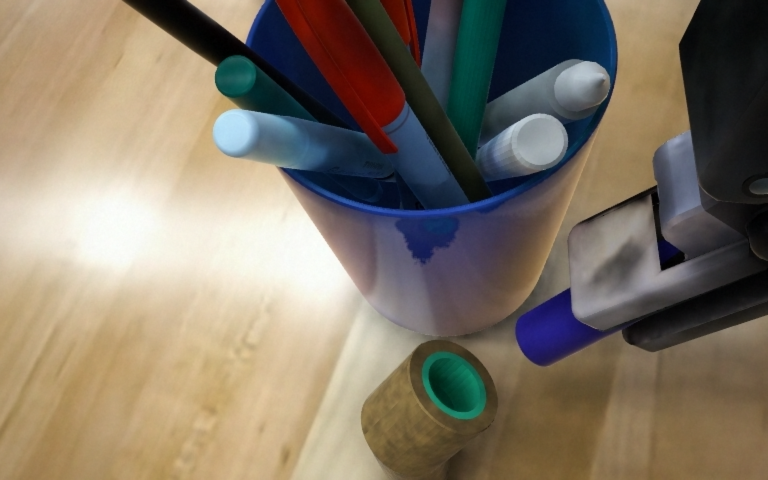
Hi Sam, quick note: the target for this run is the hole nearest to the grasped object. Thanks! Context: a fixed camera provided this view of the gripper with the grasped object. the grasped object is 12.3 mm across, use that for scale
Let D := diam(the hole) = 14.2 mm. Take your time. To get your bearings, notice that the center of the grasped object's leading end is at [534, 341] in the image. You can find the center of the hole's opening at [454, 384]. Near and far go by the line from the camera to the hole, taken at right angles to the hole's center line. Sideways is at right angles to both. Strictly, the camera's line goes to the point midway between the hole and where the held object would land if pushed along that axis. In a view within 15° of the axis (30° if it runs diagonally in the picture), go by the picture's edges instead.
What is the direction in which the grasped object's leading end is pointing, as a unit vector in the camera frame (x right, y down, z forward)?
[-0.60, 0.47, 0.65]
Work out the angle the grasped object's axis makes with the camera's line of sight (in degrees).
54
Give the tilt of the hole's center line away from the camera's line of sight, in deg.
46
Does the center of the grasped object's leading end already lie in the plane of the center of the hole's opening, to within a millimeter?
no
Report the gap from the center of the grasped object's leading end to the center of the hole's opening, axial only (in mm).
24.2
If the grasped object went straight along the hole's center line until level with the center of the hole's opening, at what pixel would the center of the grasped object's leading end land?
[473, 394]
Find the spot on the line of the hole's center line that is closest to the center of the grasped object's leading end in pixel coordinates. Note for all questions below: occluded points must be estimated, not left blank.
[514, 330]
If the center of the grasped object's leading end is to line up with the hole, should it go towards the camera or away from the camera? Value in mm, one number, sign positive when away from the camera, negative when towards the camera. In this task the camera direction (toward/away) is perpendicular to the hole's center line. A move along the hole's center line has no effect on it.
-2.8
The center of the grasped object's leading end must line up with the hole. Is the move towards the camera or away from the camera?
towards
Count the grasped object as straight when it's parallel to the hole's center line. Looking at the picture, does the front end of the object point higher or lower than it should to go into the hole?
higher
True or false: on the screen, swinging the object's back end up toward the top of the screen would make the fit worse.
False
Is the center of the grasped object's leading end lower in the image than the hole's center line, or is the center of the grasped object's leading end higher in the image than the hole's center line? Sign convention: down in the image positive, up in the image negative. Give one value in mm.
4.5
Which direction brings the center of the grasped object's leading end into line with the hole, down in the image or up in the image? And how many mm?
4.5 mm up
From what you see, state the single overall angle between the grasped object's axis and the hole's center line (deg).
10
